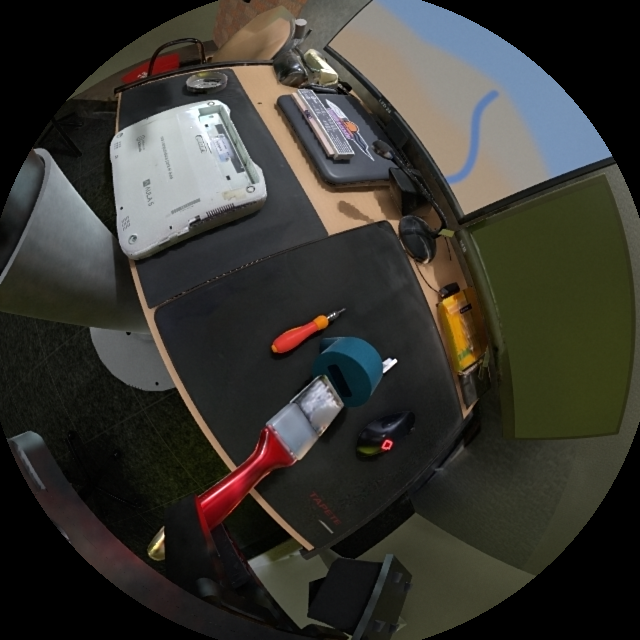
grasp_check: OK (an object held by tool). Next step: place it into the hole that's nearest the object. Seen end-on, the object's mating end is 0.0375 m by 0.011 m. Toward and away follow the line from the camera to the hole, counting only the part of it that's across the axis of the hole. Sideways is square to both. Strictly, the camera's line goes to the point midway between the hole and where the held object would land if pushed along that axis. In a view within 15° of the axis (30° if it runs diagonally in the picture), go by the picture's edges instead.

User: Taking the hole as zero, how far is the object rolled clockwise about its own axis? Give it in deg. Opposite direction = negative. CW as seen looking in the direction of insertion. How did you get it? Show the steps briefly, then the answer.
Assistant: Across its leading end, its midline runs from (322, 374) to (341, 405)
Matched to the hole, that would run from (323, 374) to (339, 405)
So it's rolled about 6° anticlockwise
=> -6
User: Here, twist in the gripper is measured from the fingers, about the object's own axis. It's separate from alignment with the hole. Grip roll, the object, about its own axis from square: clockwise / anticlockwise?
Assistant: Anticlockwise
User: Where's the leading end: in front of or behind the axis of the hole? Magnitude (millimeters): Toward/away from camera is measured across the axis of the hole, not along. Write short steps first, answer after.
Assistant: Leading end at (332, 390), hole at (339, 381)
Gap along the axis ≈ 25.0 mm
Pushed straight in, it lands at (344, 376)
Its miss has a component of 6.8 px toward the viewer
Scale that way ≈ 0.69 px/mm
Offset = 6.8 / 0.69 = 9.9 mm
=> 9.9 mm in front
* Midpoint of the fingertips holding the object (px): (196, 519)
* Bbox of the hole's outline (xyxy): [326, 363, 353, 397]
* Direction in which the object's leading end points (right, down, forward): [0.52, -0.32, 0.79]
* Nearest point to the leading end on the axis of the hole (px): (327, 395)
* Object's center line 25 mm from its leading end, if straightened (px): (317, 406)
